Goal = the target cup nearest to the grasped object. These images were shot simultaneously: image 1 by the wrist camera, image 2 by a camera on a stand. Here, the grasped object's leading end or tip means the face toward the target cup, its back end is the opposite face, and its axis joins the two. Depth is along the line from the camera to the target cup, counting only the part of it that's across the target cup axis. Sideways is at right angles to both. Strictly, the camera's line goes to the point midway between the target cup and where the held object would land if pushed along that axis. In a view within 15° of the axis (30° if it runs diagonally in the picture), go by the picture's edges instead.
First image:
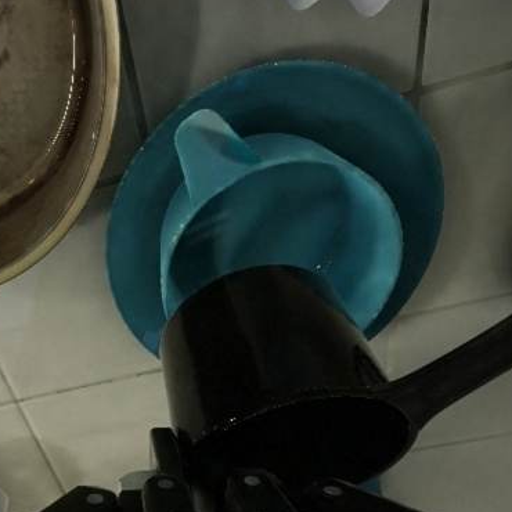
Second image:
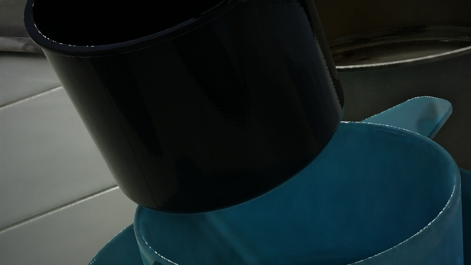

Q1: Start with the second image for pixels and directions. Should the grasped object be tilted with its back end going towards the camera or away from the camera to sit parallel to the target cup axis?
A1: Away
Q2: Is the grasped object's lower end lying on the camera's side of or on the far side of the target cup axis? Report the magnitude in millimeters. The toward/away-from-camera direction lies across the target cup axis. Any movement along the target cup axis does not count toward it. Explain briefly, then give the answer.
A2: The second image: leading end at (231, 139), target cup at (296, 194)
The first image: leading end at (246, 332), target cup at (279, 283)
Let g be the gap along the axis, d the offset away from the second image's camera, and s the offset to the right in the second image
s ≈ -15.7 mm
In the second image it looks 18.6 mm out along the axis: 0.88 g + 0.47 d + 0.01 s = 18.6
In the first image it looks 10.9 mm out along the axis: 0.53 g - 0.59 d - 0.61 s = 10.9
Solving: g = 15.2 mm, d = 11.4 mm
So: Far side, 11.4 mm
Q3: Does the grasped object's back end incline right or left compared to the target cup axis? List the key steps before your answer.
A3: Leading end at (231, 139)
30 mm back along its center line: (195, 56)
If it were straight, that would be at (214, 44)
The difference has a component of 21.0 px left
At about 3.56 px/mm, that's 21.0 / 3.56 = 5.9 mm
Its back end leans asin(5.9 / 30) = 11° that way, so its leading end points right
So: Left
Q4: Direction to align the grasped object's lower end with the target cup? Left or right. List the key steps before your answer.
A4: Leading end at (231, 139), target cup at (296, 194)
Gap along the axis ≈ 15.2 mm
Pushed straight in, it lands at (239, 185)
Its miss has a component of 54.1 px left
Scale that way ≈ 3.44 px/mm
Offset = 54.1 / 3.44 = 15.7 mm
So: Right
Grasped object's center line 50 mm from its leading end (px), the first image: (283, 437)
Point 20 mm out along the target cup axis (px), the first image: (291, 308)
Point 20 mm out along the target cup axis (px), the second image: (286, 132)
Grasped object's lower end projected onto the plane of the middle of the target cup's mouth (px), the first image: (239, 312)
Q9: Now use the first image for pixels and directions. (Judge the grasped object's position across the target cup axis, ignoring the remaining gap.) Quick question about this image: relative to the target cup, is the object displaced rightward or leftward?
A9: It's displaced leftward.
